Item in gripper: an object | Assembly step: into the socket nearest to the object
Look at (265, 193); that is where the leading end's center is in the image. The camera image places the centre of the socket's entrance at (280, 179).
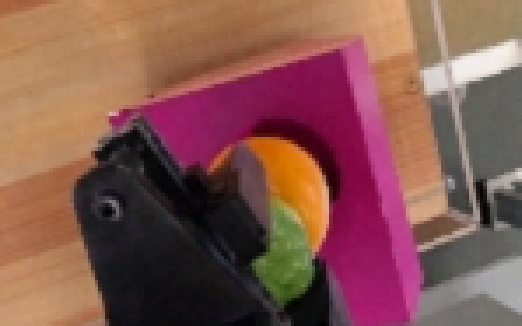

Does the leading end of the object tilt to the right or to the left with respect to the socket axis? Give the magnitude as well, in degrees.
13° left
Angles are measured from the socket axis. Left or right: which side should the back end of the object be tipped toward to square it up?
Left
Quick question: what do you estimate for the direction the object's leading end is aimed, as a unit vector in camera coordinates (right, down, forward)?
[0.05, -0.50, 0.86]
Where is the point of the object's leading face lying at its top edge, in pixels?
(265, 134)
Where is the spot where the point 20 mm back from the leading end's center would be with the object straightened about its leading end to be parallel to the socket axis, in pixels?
(246, 214)
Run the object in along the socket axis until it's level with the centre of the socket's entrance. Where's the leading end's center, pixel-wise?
(278, 179)
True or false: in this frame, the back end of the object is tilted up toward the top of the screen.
False
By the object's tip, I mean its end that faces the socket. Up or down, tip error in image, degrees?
Up 8°
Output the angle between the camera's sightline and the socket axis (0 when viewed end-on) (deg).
22
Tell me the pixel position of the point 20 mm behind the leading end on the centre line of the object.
(262, 224)
